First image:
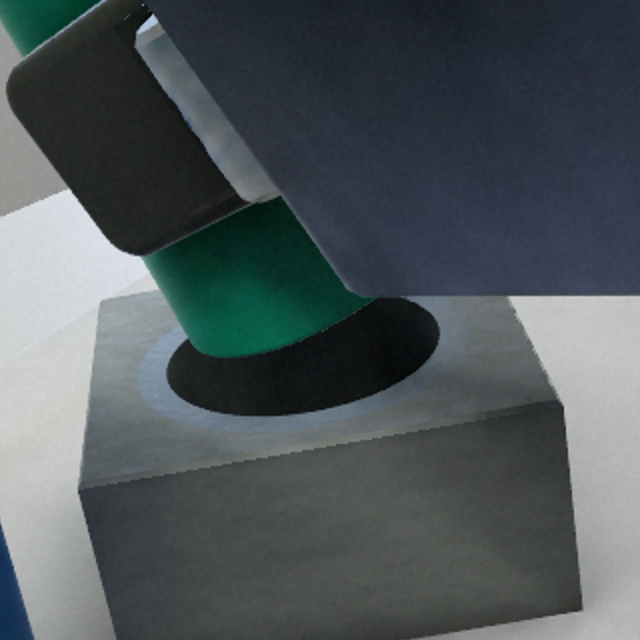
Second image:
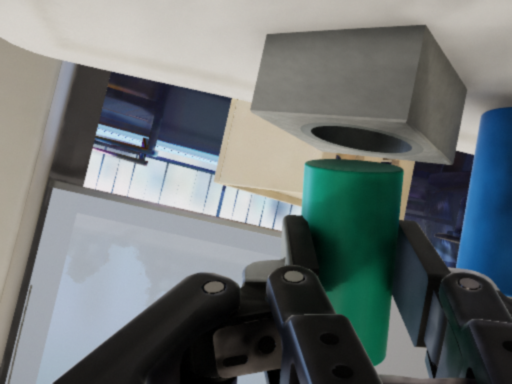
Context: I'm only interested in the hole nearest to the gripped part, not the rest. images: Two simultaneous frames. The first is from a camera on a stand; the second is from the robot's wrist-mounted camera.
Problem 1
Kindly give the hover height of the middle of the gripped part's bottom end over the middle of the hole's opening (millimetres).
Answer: 8.3

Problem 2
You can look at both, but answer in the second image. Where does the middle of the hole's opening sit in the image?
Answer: [360, 140]

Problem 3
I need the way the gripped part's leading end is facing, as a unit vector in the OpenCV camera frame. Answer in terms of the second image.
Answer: [0.05, -0.98, -0.18]

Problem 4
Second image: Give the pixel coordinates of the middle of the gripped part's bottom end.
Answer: [353, 165]

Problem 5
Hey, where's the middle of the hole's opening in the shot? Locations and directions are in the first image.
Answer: [301, 348]

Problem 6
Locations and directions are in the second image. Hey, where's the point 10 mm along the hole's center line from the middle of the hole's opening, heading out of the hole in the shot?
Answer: [354, 172]

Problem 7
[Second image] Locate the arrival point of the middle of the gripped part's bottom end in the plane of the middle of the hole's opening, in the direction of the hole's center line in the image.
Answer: [358, 138]

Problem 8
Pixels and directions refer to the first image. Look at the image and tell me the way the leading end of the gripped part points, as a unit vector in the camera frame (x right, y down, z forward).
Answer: [0.47, 0.79, 0.39]

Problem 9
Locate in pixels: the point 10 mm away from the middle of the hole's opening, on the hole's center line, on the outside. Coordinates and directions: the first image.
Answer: [286, 266]

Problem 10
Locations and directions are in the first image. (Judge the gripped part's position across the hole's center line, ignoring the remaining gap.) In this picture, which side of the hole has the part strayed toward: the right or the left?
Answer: It has strayed toward the right.

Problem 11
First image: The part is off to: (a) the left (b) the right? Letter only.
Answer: b

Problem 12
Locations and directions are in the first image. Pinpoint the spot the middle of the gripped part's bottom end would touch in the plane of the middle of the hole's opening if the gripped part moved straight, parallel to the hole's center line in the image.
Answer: [322, 346]

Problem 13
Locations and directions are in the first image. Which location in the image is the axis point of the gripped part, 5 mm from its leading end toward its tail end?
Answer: [289, 241]

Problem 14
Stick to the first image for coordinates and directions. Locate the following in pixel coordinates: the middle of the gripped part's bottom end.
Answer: [310, 279]

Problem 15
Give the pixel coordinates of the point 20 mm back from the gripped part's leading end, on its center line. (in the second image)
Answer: [348, 229]

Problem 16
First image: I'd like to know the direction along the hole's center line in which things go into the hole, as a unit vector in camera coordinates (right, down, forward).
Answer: [0.18, 0.88, 0.43]
